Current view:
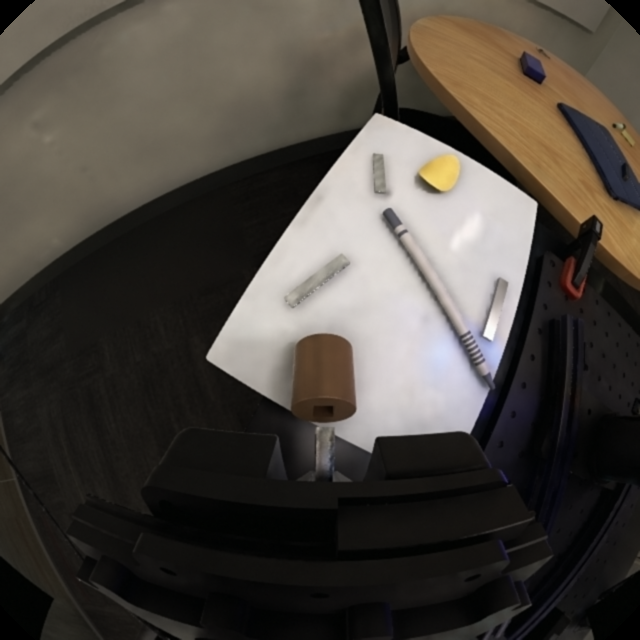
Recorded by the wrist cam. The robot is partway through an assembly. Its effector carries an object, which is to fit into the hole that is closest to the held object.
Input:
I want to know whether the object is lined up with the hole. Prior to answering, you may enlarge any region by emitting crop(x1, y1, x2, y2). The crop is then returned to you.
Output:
crop(260, 370, 390, 500)
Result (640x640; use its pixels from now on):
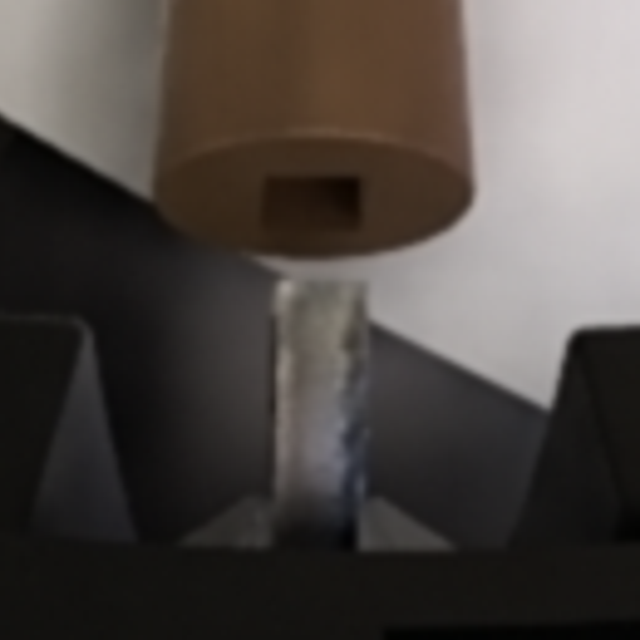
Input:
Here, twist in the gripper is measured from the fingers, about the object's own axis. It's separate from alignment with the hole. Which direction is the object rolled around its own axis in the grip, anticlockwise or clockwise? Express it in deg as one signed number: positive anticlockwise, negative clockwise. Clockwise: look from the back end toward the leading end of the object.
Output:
-2.6
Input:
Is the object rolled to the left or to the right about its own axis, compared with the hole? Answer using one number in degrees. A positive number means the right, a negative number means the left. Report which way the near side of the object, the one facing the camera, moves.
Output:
-0.3
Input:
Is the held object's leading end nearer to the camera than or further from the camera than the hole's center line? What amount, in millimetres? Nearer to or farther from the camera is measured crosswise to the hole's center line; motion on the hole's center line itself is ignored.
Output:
Further, 2 mm
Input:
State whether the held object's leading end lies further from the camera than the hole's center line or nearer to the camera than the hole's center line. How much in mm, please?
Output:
Further, 2 mm
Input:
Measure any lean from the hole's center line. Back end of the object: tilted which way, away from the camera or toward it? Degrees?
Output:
Away from the camera, 16.2°
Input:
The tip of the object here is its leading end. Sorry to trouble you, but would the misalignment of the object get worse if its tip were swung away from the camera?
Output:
No
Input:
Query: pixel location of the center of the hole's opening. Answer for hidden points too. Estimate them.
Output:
(313, 204)
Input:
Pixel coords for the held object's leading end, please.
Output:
(319, 282)
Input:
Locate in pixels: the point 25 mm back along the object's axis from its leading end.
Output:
(314, 498)
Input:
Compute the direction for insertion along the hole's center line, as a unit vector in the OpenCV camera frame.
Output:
[0.01, -0.76, 0.65]
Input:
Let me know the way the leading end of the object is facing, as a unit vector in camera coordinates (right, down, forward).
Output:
[0.02, -0.91, 0.41]
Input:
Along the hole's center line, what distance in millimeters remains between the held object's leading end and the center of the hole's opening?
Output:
9 mm
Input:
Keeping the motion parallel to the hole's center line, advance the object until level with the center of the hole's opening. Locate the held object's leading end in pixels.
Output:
(319, 209)
